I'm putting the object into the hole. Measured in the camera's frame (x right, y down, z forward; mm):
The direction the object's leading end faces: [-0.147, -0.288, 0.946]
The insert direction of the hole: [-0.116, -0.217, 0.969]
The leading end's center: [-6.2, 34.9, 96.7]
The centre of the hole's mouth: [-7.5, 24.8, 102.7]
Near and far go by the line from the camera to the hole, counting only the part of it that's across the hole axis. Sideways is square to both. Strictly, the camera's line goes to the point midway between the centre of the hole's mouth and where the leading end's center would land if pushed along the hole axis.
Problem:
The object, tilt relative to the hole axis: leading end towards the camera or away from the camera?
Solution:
towards
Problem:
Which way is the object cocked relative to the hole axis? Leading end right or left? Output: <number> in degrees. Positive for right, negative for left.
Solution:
-1
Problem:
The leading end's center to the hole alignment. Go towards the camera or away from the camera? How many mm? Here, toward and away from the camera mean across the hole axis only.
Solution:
9 mm towards
